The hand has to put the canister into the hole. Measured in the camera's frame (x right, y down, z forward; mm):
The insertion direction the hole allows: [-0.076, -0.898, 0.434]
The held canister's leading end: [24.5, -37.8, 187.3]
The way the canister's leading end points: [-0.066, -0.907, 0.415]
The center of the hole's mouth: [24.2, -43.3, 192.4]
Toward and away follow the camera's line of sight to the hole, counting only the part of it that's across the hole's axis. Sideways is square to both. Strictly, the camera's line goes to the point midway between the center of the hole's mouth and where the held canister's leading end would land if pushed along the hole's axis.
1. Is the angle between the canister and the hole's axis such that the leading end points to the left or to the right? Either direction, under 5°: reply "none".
none
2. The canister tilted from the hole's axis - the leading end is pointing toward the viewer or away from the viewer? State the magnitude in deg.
1° toward
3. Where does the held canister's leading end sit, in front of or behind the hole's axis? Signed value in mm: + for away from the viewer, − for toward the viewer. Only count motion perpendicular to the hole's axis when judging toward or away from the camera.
-2.2
